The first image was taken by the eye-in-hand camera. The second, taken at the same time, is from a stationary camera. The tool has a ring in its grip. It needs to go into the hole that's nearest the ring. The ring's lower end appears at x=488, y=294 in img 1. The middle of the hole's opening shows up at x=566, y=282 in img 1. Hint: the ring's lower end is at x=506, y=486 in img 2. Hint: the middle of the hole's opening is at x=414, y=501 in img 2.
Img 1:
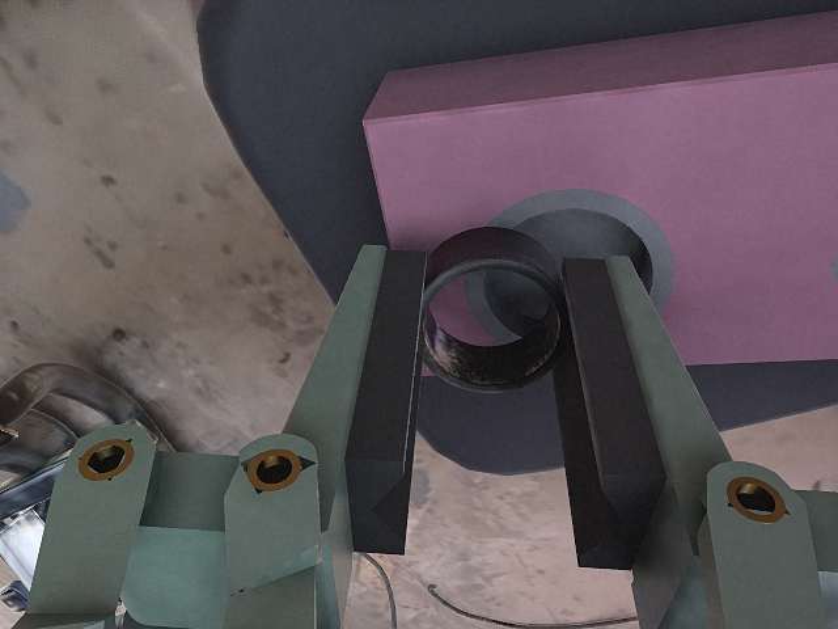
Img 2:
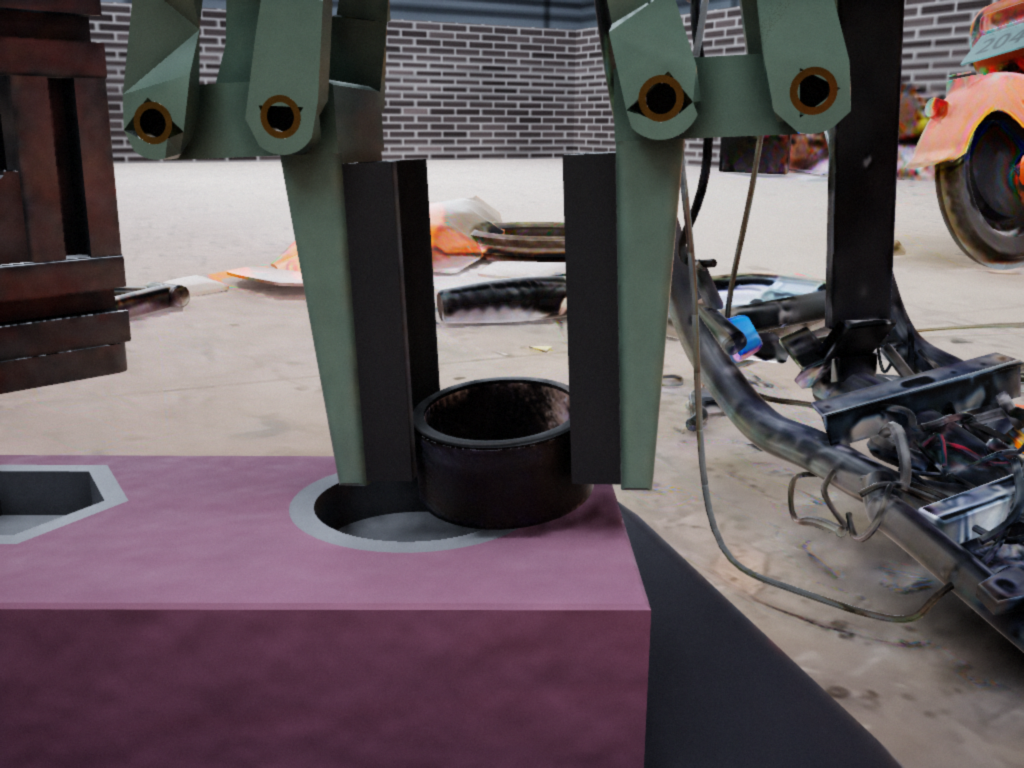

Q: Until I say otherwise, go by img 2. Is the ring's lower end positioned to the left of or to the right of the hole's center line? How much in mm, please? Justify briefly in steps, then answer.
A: Leading end at x=506, y=486, hole at x=414, y=501
Gap along the axis ≈ 3.1 mm
Pushed straight in, it lands at x=506, y=503
Its miss has a component of 91.7 px to the right
Scale that way ≈ 5.89 px/mm
Offset = 91.7 / 5.89 = 15.6 mm
Answer: right, 15.6 mm
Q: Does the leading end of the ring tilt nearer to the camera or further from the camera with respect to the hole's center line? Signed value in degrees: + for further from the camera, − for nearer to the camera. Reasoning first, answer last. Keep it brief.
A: If it were straight, the ring would be seen about 70° from end-on
It's seen about 63° from end-on
Its rear end leans 70 - 63 = 7° nearer to the camera, so its leading end points further from the camera
Answer: 7
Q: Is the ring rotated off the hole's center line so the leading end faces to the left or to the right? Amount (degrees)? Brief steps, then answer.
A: Leading end at x=506, y=486
10 mm back along its center line: x=502, y=432
If it were straight, that would be at x=506, y=429
The difference has a component of 4.9 px to the left
At about 6.02 px/mm, that's 4.9 / 6.02 = 0.8 mm
Its rear end leans asin(0.8 / 10) = 5° that way, so its leading end points to the right
Answer: right, 5 degrees
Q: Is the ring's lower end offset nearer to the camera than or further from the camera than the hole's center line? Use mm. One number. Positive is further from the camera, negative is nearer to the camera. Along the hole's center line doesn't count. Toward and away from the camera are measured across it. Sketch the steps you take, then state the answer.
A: Img 2: leading end at x=506, y=486, hole at x=414, y=501
Img 1: leading end at x=488, y=294, hole at x=566, y=282
Let g be the gap along the axis, d the offset away from img 2's camera, and s the offset to the right in img 2
s ≈ 15.6 mm
In img 2 it looks 2.1 mm out along the axis: 0.93 g + 0.36 d - 0.02 s = 2.1
In img 1 it looks 0.5 mm out along the axis: 0.57 g + 0.82 d - 0.01 s = 0.5
Solving: g = 3.1 mm, d = -1.4 mm
Answer: -1.4
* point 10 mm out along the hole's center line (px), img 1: x=569, y=312
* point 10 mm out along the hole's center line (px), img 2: x=413, y=445
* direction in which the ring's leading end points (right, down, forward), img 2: [0.07, 0.93, 0.37]
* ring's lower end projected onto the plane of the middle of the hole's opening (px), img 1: x=489, y=285
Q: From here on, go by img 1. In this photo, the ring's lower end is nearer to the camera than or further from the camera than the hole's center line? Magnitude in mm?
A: further, 0.1 mm
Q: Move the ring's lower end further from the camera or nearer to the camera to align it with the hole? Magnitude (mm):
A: nearer, 0.1 mm
